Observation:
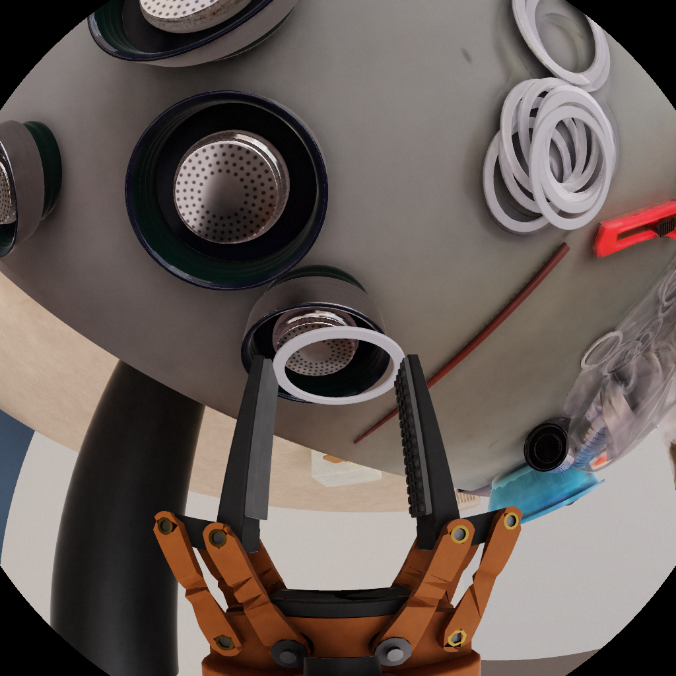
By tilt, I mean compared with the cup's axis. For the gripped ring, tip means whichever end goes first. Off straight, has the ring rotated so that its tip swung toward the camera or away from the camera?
Toward the camera

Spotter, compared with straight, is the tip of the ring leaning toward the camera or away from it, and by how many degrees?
Toward the camera, 4.8°

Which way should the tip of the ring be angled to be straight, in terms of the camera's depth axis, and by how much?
Away from the camera, 4.8°

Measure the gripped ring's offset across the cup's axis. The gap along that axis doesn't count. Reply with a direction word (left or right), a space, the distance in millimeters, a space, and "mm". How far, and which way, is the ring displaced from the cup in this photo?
right 10.5 mm
